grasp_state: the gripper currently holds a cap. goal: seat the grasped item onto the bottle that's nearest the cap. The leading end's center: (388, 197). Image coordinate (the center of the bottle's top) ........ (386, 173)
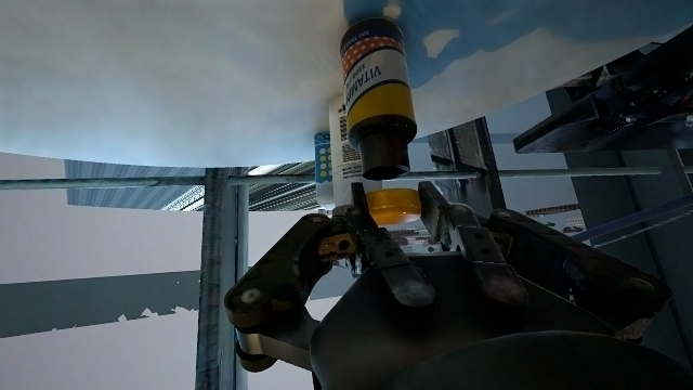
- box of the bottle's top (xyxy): [362, 165, 410, 180]
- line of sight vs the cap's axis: 75°
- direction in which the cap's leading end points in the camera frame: [-0.06, -0.96, 0.28]
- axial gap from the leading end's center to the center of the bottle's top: 15.8 mm
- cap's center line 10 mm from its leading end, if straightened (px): (390, 212)
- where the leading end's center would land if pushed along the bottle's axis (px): (385, 174)
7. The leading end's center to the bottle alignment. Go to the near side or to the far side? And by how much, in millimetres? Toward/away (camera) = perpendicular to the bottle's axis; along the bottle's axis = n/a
Hard to tell from this view: probably between 5.0 mm to the near side and 5.0 mm to the far side. A closer look or another angle would help.
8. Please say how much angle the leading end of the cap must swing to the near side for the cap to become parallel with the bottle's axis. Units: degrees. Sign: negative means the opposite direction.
+2
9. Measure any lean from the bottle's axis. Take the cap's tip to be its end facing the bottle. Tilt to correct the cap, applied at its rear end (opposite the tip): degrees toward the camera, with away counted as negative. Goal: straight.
-2°
